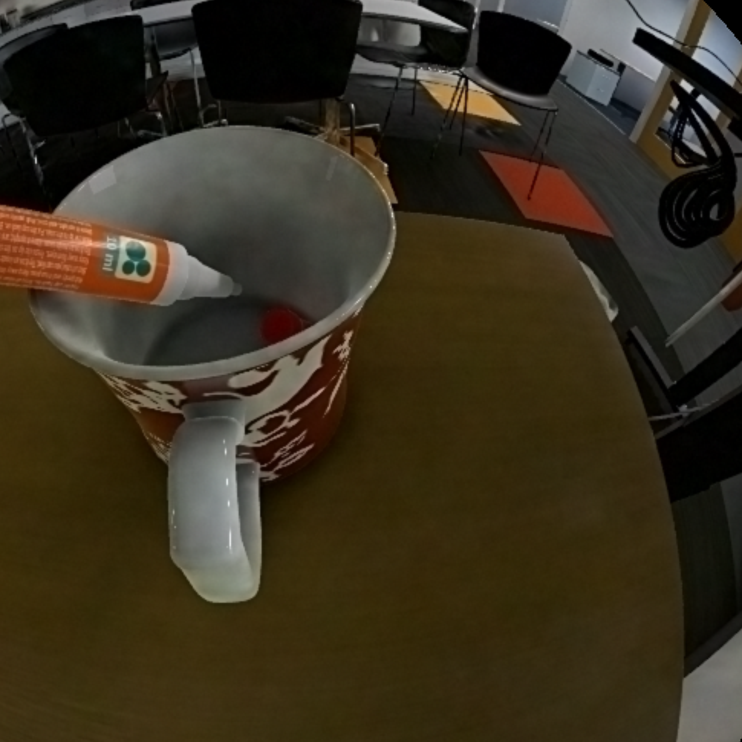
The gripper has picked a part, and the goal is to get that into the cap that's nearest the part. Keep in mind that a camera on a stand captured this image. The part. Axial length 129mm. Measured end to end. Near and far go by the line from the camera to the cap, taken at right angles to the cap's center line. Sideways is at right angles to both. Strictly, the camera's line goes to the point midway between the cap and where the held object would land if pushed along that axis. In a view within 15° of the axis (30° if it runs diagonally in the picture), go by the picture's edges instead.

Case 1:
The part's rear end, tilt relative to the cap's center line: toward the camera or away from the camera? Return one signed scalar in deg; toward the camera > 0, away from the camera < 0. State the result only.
-4
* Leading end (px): [239, 290]
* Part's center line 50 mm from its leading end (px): [80, 257]
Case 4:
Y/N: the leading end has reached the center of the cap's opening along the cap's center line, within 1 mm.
No
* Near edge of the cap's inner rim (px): [290, 332]
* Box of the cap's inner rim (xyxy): [263, 310, 291, 344]
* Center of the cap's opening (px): [276, 327]
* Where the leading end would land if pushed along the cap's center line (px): [294, 311]
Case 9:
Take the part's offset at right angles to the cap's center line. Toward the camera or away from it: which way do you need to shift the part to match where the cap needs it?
Away
